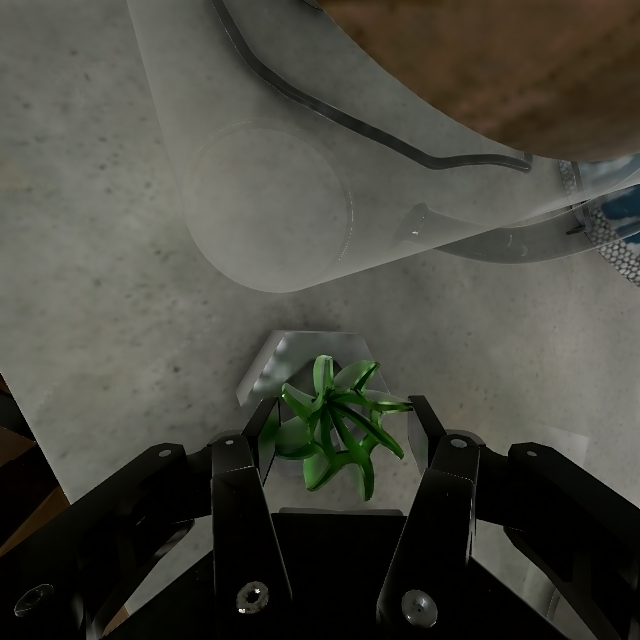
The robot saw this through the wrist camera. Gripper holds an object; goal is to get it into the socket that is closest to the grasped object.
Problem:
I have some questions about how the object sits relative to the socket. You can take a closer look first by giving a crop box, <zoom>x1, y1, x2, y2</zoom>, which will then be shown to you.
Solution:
<zoom>250, 310, 420, 480</zoom>
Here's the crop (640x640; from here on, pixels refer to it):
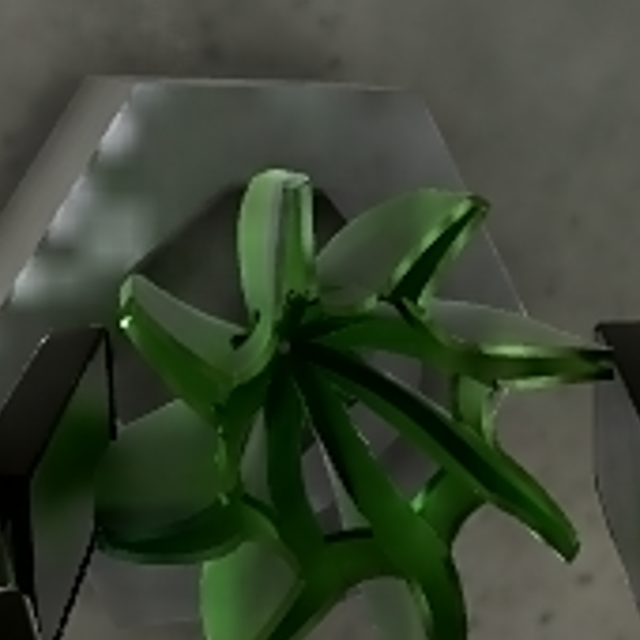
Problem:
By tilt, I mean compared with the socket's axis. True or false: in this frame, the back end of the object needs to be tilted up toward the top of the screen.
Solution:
False
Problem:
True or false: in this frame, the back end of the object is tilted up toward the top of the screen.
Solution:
True
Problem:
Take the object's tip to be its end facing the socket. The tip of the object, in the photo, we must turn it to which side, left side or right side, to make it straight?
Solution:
left
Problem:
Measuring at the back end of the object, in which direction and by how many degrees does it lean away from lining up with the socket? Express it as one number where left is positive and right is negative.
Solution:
+10°
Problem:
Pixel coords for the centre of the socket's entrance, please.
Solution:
(275, 349)
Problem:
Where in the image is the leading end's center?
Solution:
(284, 346)
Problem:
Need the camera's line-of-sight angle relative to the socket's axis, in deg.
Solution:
24
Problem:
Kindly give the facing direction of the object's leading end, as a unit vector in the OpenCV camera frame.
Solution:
[-0.16, 0.04, 0.99]
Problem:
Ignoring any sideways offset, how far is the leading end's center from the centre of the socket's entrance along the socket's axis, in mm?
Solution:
3.1 mm
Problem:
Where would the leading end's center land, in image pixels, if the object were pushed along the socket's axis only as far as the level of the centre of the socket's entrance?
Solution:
(277, 341)
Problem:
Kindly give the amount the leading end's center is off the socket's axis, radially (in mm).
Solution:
1.1
